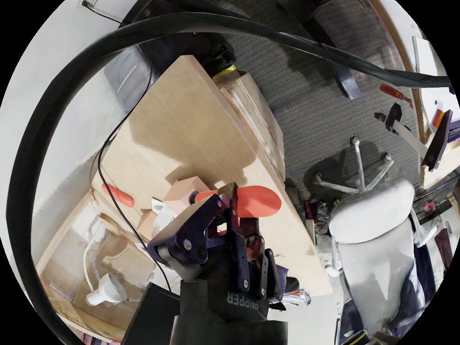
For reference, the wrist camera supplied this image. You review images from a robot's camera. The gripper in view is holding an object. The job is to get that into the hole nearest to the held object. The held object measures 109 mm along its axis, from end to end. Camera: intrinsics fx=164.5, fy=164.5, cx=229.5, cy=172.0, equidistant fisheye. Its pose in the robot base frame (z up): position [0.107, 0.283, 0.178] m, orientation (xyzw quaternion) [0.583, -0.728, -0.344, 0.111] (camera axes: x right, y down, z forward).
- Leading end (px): [206, 205]
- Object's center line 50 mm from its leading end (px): [232, 203]
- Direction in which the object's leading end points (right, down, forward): [-0.70, 0.17, 0.69]
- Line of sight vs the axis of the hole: 35°
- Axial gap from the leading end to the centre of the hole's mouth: 12.6 mm
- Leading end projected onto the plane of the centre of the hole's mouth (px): [201, 205]
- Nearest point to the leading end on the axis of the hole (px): [207, 205]
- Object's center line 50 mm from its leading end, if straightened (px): [233, 204]

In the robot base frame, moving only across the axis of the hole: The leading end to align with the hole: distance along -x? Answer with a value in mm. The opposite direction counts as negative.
1.6

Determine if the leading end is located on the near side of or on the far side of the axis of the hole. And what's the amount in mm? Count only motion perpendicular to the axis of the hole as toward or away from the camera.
Near side, 1.8 mm

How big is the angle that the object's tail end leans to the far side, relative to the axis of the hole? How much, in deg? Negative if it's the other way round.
0

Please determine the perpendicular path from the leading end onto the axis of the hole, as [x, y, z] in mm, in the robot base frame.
[-1.6, -0.7, -0.7]
